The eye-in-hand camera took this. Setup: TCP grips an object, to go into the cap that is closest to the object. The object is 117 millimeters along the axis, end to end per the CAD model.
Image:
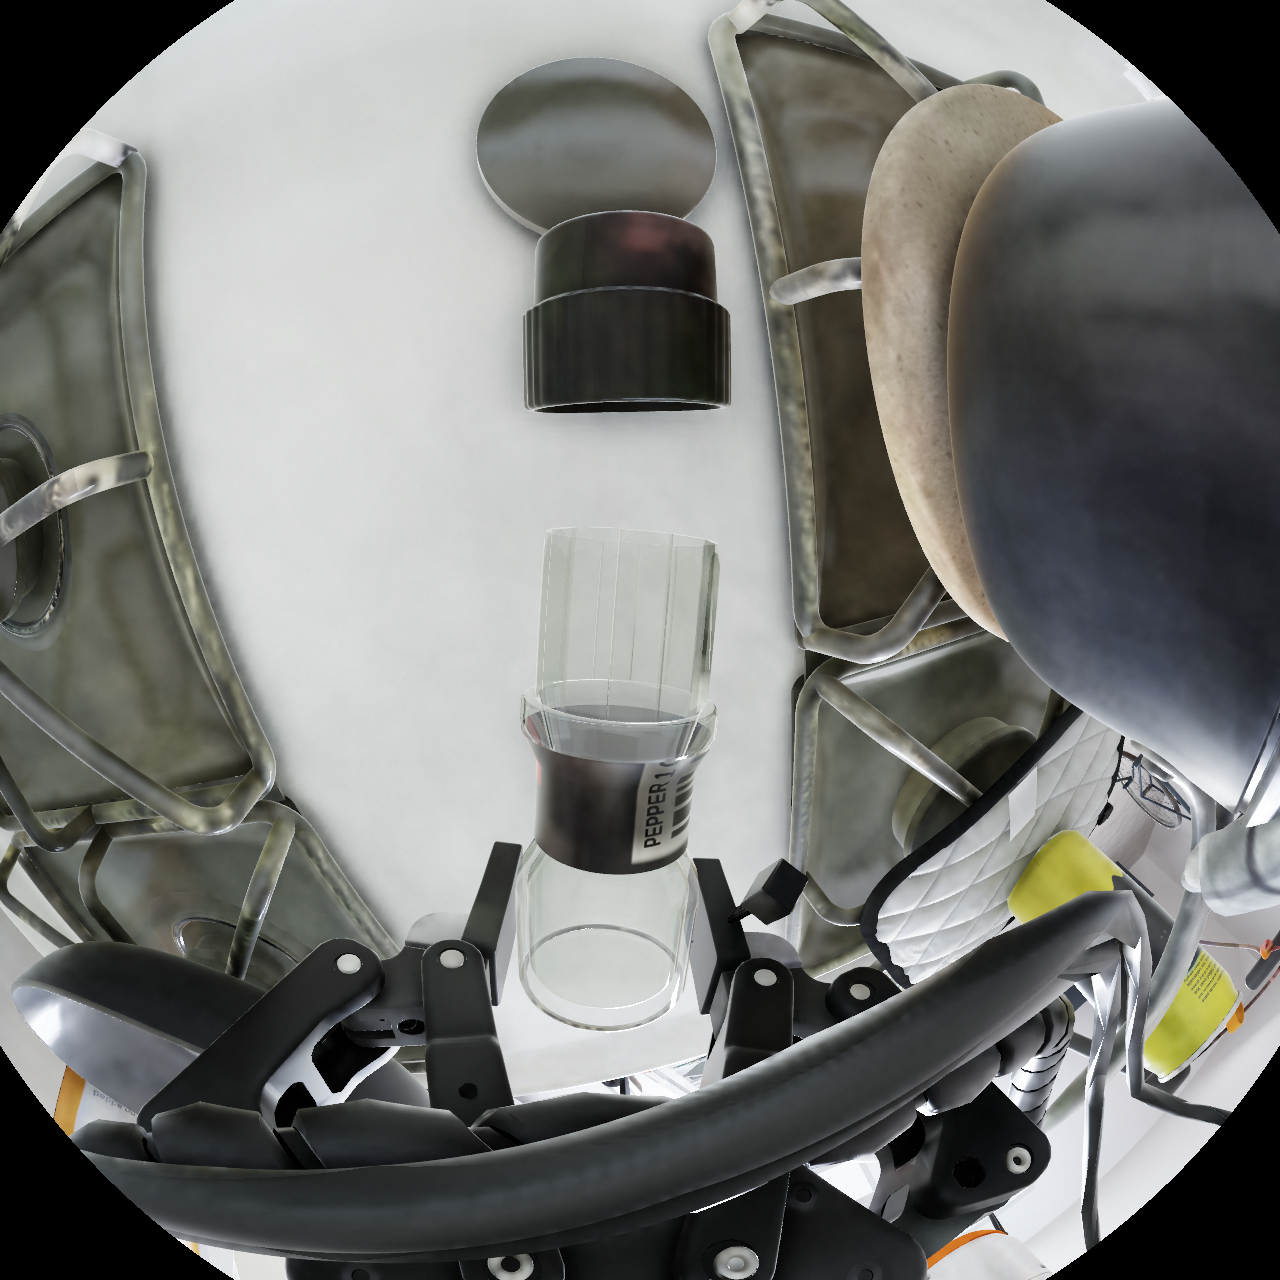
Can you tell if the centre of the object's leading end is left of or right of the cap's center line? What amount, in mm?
0.5 mm right
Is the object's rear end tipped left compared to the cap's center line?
Yes
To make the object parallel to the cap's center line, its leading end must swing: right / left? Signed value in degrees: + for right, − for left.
-5.5
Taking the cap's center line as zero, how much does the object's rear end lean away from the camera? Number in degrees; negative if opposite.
-15.4
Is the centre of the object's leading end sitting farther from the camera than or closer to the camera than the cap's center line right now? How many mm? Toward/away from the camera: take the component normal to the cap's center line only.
Can't tell exactly from this view: somewhere between 7.0 mm closer and 10.0 mm farther. I'd look again from closer, or from another side.
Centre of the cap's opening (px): (627, 407)
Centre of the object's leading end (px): (632, 536)
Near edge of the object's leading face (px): (635, 528)
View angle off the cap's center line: 86.9°
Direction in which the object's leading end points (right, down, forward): [0.08, -0.99, -0.12]
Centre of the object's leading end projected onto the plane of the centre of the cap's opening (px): (629, 406)
